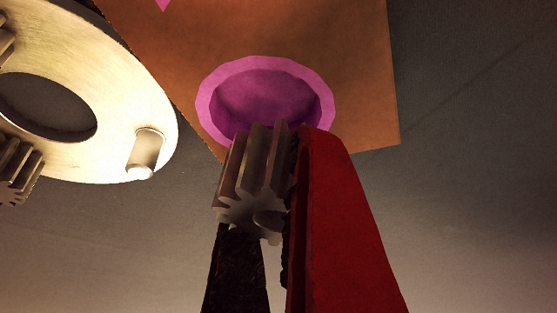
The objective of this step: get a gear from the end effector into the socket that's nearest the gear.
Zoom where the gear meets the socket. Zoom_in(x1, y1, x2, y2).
zoom_in(140, 10, 400, 270)
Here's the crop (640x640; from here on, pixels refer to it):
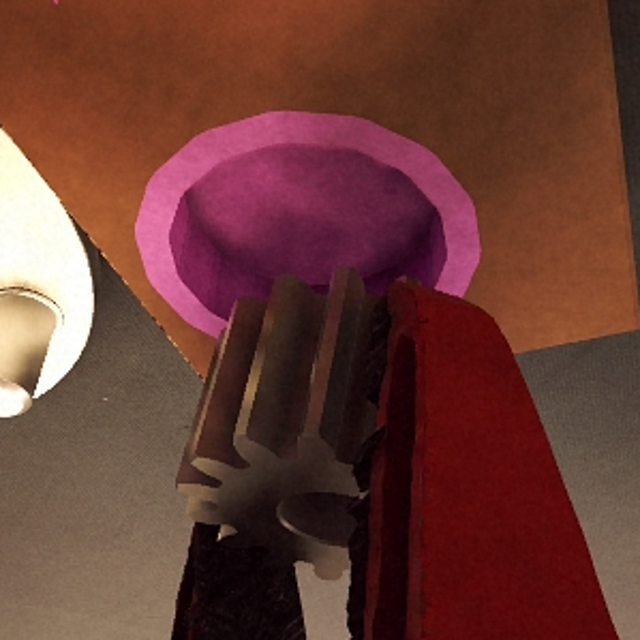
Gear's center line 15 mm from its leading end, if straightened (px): (362, 451)
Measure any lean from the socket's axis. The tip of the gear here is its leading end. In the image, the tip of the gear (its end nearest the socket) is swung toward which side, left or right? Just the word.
right
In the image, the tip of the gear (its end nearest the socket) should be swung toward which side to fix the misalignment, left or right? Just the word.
left
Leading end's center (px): (362, 363)
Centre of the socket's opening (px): (308, 256)
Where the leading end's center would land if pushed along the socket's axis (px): (362, 247)
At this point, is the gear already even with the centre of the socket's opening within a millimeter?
No
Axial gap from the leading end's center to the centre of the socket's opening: 0.024 m
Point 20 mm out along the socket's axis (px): (303, 349)
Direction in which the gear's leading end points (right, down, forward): [0.15, -0.80, 0.58]
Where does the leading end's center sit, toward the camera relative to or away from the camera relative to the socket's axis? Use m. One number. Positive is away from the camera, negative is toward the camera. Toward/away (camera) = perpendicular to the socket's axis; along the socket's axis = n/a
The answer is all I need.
-0.003
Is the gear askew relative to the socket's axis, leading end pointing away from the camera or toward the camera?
Toward
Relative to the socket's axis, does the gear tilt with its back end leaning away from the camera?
Yes
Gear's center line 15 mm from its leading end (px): (348, 452)
